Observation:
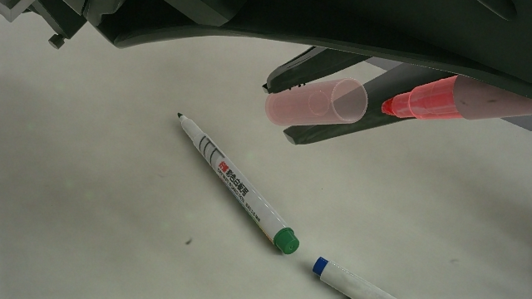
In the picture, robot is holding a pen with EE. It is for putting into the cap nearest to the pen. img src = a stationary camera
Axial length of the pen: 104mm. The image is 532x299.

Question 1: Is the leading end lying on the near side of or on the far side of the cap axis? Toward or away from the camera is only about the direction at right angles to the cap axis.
Far side

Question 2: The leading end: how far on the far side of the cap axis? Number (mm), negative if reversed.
7.2

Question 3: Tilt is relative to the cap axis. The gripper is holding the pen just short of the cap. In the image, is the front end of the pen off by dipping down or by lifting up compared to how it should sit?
down

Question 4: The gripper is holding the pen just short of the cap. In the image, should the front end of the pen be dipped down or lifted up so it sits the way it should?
up

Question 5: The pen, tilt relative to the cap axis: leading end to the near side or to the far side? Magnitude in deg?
Near side, 5°

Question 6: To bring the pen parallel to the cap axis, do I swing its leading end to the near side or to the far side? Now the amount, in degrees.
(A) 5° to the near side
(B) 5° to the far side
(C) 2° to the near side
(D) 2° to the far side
B

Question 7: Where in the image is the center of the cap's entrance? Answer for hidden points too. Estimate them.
(349, 100)

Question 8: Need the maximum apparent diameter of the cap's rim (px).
39 px

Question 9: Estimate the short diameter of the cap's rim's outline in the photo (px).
32 px

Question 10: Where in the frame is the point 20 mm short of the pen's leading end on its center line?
(444, 97)

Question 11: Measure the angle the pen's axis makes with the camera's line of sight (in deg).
45°

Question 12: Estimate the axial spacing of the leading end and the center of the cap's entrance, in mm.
4.9 mm

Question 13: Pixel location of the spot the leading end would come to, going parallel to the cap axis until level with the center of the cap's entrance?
(371, 108)
